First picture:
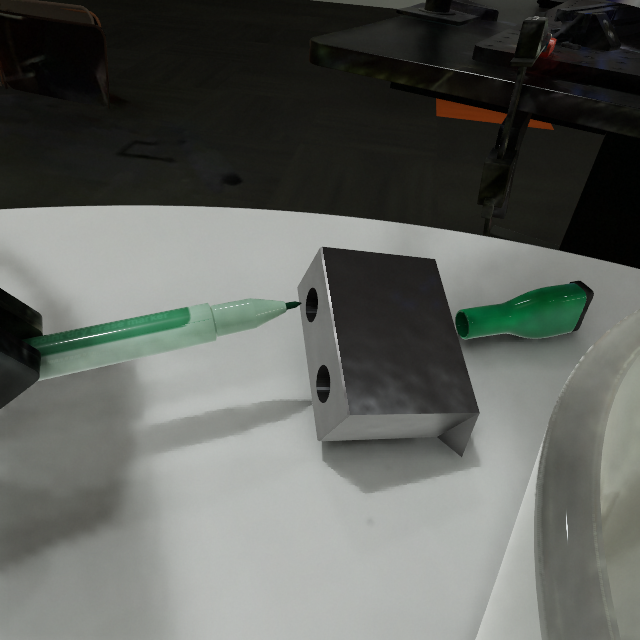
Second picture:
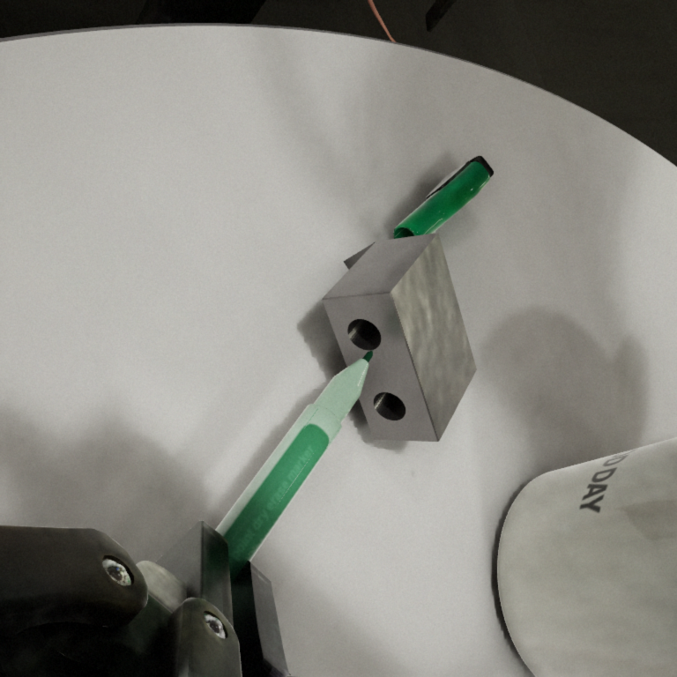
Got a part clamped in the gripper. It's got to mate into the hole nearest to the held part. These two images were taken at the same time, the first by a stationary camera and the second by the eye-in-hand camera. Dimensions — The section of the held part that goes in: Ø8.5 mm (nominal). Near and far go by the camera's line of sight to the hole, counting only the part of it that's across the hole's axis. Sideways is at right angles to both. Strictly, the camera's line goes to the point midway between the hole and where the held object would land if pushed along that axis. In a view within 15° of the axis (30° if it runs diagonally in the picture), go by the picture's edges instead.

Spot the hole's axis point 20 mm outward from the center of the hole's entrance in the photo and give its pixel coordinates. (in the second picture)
[331, 375]
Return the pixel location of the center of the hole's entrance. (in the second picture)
[364, 334]
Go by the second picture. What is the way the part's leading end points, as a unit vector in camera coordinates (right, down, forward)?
[0.52, -0.68, 0.53]
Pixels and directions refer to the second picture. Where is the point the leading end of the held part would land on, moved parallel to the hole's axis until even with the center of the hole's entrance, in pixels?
[379, 340]
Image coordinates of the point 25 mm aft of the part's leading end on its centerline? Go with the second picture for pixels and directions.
[324, 418]
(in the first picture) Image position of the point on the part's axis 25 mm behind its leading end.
[211, 322]
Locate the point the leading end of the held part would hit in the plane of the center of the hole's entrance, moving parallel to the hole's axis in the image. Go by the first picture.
[317, 303]
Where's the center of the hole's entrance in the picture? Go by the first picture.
[311, 304]
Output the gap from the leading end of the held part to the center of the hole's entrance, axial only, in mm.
4
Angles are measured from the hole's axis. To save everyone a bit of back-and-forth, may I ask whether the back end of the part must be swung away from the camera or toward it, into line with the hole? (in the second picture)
Toward
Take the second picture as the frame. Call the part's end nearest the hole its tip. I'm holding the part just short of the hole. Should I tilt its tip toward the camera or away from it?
Away from the camera.
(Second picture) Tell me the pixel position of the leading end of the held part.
[373, 349]
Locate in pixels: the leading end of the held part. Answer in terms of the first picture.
[302, 302]
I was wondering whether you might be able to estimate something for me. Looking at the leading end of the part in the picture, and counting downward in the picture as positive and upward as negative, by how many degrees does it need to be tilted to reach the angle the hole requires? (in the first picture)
+15.2°
